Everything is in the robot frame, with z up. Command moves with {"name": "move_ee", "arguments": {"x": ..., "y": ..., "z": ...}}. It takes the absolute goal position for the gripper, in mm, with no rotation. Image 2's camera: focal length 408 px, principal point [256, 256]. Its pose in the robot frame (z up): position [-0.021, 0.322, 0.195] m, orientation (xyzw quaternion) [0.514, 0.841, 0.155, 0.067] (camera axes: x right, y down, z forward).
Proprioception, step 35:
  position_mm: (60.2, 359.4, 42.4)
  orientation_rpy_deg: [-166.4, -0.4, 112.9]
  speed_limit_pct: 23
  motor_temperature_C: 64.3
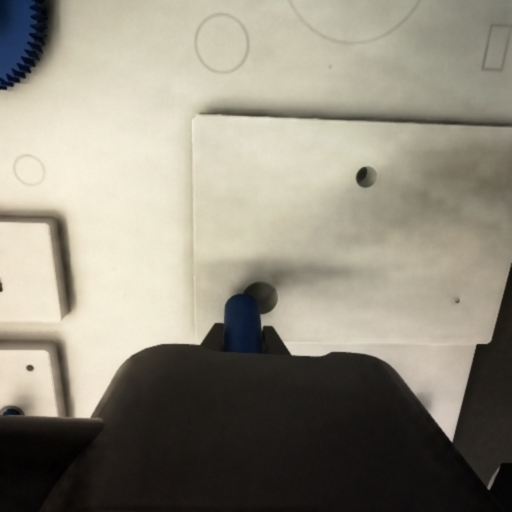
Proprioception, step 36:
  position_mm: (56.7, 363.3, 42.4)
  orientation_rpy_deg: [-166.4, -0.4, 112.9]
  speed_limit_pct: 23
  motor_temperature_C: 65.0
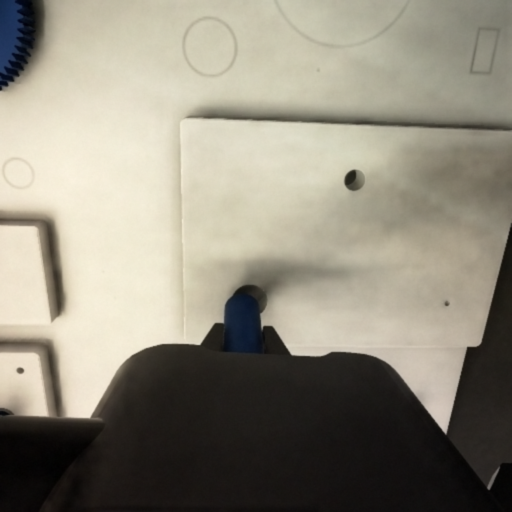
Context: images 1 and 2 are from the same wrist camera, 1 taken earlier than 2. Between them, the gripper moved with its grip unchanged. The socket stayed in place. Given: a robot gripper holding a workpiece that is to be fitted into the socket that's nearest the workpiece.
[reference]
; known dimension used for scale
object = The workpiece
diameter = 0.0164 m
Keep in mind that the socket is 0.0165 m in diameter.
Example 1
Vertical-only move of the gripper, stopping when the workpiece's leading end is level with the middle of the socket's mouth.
{"name": "move_ee", "arguments": {"x": 56.7, "y": 363.3, "z": 39.2}}
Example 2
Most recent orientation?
[-166.4, -0.4, 112.9]
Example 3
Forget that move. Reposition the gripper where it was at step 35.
{"name": "move_ee", "arguments": {"x": 60.2, "y": 359.4, "z": 42.4}}
